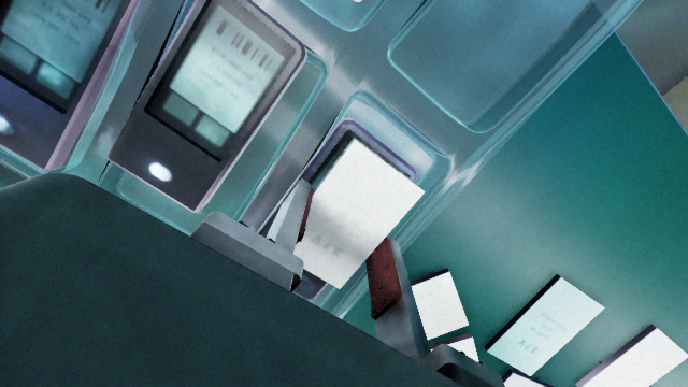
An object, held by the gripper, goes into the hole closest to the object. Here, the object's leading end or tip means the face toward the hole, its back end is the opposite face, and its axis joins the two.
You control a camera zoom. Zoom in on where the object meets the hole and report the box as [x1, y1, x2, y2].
[180, 90, 450, 360]
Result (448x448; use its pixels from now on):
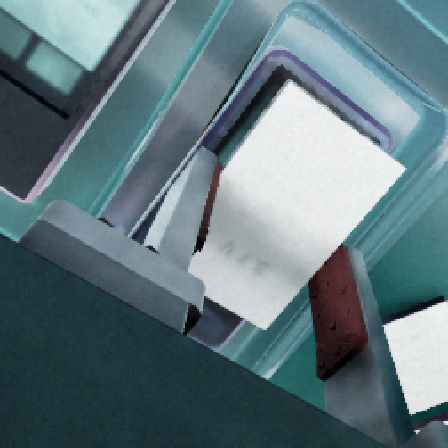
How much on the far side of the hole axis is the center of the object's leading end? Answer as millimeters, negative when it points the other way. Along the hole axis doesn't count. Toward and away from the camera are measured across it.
+0.2
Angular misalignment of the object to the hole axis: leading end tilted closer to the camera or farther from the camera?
Closer
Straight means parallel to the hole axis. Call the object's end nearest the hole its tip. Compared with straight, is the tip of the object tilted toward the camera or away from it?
The tip is tilted 2.7° toward the camera.
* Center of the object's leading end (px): [275, 211]
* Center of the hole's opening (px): [267, 185]
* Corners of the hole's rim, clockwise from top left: [279, 61], [384, 143], [258, 292], [155, 226]
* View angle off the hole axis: 20.3°
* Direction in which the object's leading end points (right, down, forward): [-0.06, -0.36, 0.93]
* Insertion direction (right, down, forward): [-0.05, -0.32, 0.95]
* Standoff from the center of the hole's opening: 21.6 mm
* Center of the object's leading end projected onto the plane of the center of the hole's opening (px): [271, 185]
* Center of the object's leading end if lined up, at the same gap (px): [271, 210]
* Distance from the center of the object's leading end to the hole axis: 1.2 mm
